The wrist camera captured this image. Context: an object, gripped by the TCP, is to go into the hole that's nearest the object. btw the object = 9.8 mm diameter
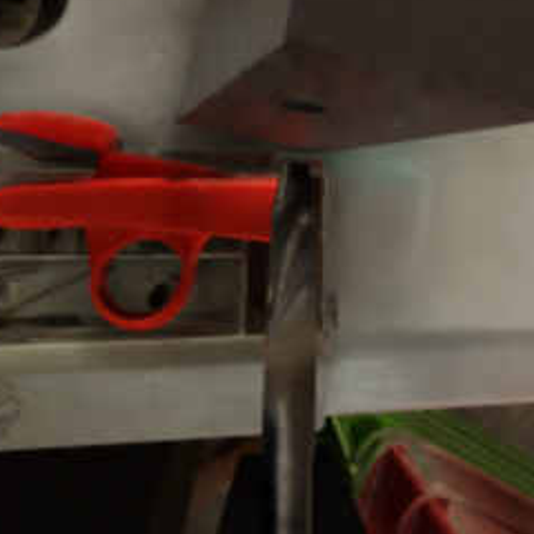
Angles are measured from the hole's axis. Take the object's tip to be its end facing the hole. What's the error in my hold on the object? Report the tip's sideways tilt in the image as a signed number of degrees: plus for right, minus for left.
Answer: -7°
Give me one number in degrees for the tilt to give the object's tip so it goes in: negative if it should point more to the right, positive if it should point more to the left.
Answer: -7°
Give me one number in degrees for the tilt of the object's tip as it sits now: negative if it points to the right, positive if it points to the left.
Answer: +7°
